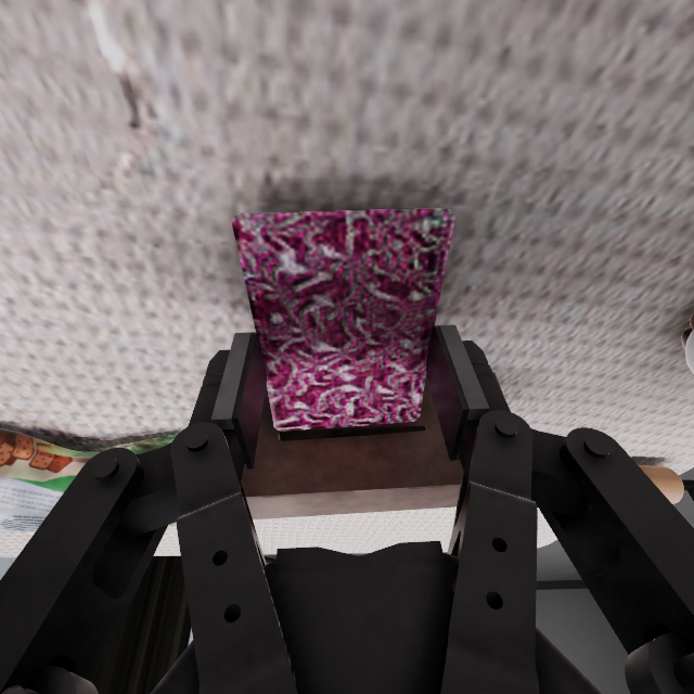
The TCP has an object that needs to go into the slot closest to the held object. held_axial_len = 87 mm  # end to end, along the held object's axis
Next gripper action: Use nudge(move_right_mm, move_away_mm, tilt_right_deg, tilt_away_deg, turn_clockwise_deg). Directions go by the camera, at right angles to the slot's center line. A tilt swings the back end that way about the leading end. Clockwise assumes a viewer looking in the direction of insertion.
nudge(2.3, 0.2, 3, -9, 0)
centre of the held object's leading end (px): [347, 426]
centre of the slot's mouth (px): [352, 433]
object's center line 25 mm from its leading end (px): [346, 382]
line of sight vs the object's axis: 38°
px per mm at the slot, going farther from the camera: 2.2
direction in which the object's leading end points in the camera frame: [0.01, 0.75, 0.66]
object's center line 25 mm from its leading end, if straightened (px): [349, 390]
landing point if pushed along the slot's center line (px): [347, 433]
